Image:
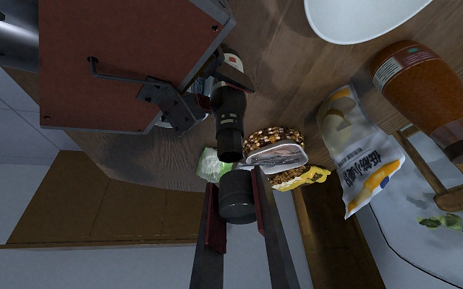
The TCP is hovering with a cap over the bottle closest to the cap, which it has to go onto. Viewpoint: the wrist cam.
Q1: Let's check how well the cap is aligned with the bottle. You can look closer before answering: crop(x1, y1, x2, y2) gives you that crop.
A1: crop(190, 110, 330, 250)
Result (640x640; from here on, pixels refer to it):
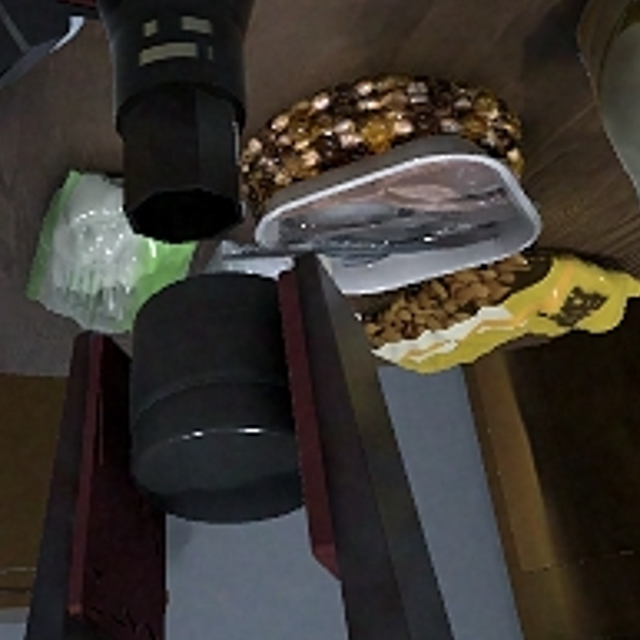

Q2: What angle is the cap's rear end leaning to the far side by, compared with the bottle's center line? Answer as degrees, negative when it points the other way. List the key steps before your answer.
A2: If it were straight, the cap would be seen about 69° from end-on
It's seen about 54° from end-on
Its rear end leans 69 - 54 = 15° to the near side, so its leading end points to the far side
So: -15

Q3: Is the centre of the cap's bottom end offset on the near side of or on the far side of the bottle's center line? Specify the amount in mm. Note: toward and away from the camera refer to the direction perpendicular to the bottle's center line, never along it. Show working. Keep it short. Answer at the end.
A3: Leading end at (224, 330), bottle at (185, 216)
Gap along the axis ≈ 30.6 mm
Pushed straight on, it lands at (214, 178)
Its miss has a component of 36.9 px to the near side
Scale that way ≈ 2.51 px/mm
Offset = 36.9 / 2.51 = 14.7 mm
So: near side, 14.7 mm

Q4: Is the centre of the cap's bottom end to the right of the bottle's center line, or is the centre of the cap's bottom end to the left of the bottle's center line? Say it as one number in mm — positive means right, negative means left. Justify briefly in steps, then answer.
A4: Leading end at (224, 330), bottle at (185, 216)
Gap along the axis ≈ 30.6 mm
Pushed straight on, it lands at (214, 178)
Its miss has a component of 31.0 px right
Scale that way ≈ 5.02 px/mm
Offset = 31.0 / 5.02 = 6.2 mm
So: 6.2
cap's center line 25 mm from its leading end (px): (233, 470)
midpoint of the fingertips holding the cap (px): (219, 336)
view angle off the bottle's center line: 61 degrees
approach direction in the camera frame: [-0.04, -0.84, 0.55]
